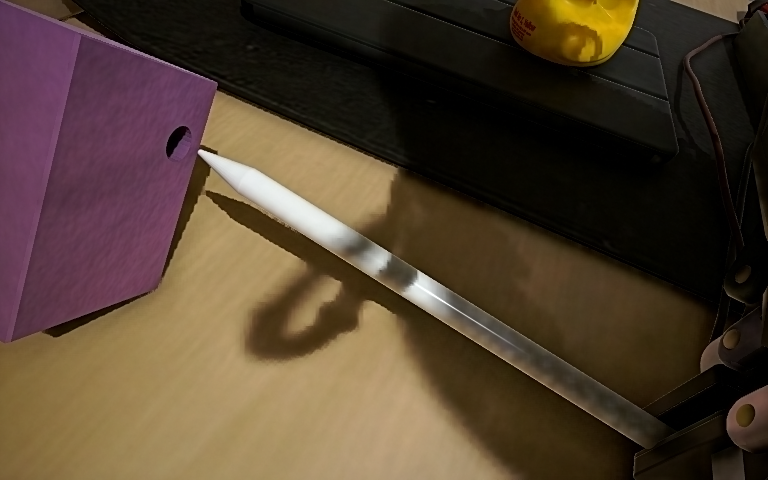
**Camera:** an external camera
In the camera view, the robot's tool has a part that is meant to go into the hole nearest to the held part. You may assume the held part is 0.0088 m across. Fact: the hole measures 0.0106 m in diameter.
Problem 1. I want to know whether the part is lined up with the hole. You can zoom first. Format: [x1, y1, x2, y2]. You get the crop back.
[150, 70, 310, 230]
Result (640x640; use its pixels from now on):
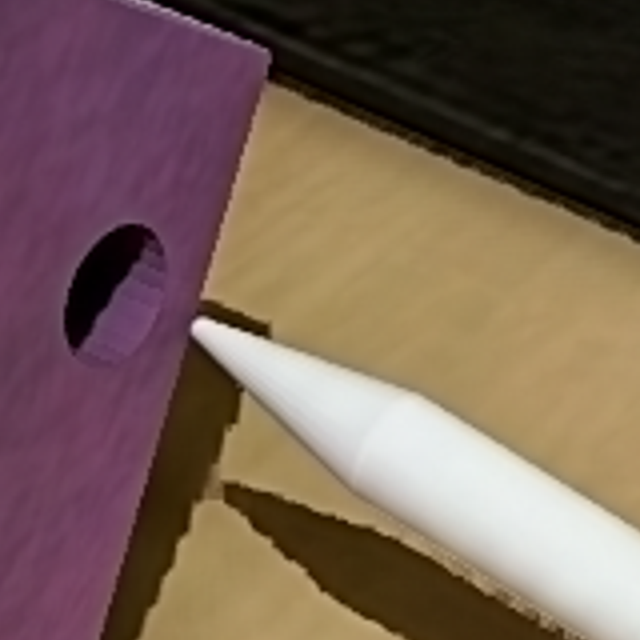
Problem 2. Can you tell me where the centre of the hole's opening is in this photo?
[117, 296]
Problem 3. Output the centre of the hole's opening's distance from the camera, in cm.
14.4 cm
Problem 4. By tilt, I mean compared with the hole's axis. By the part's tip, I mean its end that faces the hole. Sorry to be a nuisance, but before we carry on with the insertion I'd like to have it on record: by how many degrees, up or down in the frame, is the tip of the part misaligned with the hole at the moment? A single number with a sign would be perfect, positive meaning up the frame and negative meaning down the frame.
+9°
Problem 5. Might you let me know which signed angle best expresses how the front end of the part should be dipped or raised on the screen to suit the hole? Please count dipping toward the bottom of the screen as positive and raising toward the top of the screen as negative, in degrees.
+9°
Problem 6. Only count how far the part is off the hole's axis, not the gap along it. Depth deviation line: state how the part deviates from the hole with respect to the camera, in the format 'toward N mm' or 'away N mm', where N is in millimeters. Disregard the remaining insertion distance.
away 6 mm
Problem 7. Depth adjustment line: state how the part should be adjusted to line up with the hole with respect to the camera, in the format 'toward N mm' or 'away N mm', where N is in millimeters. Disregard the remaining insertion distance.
toward 6 mm
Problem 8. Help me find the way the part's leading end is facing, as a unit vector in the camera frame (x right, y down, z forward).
[-0.85, -0.53, 0.03]
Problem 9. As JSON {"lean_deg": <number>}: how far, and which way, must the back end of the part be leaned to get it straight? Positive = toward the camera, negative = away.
{"lean_deg": 5}
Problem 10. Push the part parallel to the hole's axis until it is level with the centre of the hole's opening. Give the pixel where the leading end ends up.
[167, 313]
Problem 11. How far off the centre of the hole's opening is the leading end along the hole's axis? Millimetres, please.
2 mm
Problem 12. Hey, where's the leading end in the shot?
[194, 325]
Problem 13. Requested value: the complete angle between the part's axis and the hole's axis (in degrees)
10°
